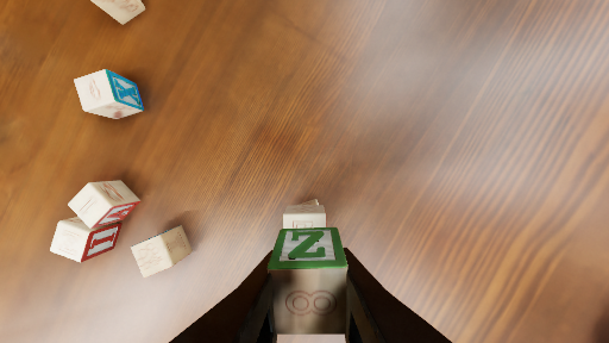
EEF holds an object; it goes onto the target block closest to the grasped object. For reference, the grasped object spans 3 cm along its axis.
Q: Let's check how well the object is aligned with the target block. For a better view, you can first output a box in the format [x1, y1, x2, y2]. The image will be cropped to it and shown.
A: [240, 193, 390, 343]
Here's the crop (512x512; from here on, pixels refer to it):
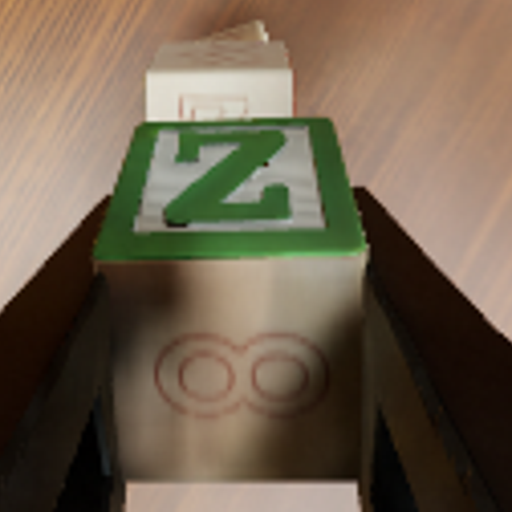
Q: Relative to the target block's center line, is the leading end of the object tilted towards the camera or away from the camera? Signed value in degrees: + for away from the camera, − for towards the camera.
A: -10
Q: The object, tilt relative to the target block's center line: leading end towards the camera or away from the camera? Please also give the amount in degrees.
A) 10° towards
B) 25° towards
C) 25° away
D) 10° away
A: A
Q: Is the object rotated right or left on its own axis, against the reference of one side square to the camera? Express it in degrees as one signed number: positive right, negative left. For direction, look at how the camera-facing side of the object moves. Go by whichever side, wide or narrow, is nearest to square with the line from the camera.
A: -4
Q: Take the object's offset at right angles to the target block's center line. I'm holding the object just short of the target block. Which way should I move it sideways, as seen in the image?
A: Left.
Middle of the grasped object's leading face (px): (238, 205)
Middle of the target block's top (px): (220, 142)
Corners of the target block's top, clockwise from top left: (143, 71), (294, 69), (297, 213), (146, 214)
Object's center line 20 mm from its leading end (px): (236, 302)
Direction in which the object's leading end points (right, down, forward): [0.04, -0.19, 0.98]
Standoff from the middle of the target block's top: 29.4 mm
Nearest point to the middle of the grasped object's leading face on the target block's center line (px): (214, 210)
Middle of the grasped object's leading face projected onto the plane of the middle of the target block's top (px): (238, 138)
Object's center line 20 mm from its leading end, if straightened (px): (238, 278)
